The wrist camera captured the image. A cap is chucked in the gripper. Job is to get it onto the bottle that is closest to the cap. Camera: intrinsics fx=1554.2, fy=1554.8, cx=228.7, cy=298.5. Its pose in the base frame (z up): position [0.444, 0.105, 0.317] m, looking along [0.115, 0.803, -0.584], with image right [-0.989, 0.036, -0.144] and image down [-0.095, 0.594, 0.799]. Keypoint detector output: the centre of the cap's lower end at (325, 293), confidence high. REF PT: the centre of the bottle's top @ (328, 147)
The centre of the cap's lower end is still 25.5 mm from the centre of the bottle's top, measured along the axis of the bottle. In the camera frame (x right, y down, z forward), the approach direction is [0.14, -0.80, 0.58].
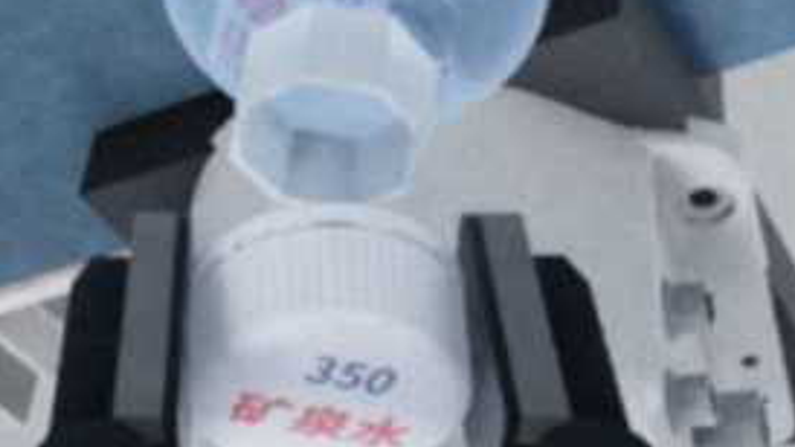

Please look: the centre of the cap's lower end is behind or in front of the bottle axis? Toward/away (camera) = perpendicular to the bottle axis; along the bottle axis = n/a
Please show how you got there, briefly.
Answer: Leading end at (325, 293), bottle at (328, 147)
Gap along the axis ≈ 25.5 mm
Pushed straight on, it lands at (346, 138)
Its miss has a component of 12.1 px toward the viewer
Scale that way ≈ 5.12 px/mm
Offset = 12.1 / 5.12 = 2.4 mm
Answer: in front
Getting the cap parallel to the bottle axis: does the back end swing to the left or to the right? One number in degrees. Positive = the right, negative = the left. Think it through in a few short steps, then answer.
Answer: Leading end at (325, 293)
10 mm back along its center line: (328, 359)
If it were straight, that would be at (316, 360)
The difference has a component of 11.8 px to the right
At about 8.53 px/mm, that's 11.8 / 8.53 = 1.4 mm
Its back end leans asin(1.4 / 10) = 8° that way, so its leading end points to the left
Answer: -8
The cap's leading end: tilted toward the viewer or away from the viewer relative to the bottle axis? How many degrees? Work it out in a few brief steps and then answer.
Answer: Leading end at (325, 293)
10 mm back along its center line: (328, 359)
If it were straight, that would be at (316, 360)
The difference has a component of 2.6 px toward the viewer
At about 4.77 px/mm, that's 2.6 / 4.77 = 0.5 mm
Its back end leans asin(0.5 / 10) = 3° that way, so its leading end points away from the viewer
Answer: 3° away
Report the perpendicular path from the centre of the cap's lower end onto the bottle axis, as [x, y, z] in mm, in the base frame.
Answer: [2.4, 2.2, 0.0]
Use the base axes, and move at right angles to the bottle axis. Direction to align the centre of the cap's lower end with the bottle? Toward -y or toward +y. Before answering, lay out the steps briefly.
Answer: Move to the right ≈ -2.2 mm, along [-1.00, 0.07, 0.00]
Move away from the viewer ≈ 2.4 mm, along [0.07, 1.00, 0.00]
y: -2.2 × 0.07 + 2.4 × 1.0 = 2.2 mm
Answer: +y
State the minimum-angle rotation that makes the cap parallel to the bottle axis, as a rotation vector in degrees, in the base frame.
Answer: [-3, 8, 0]
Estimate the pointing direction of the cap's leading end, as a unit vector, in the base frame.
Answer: [0.14, 0.05, -0.99]
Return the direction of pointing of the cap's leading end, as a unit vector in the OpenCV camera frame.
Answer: [0.00, -0.78, 0.63]
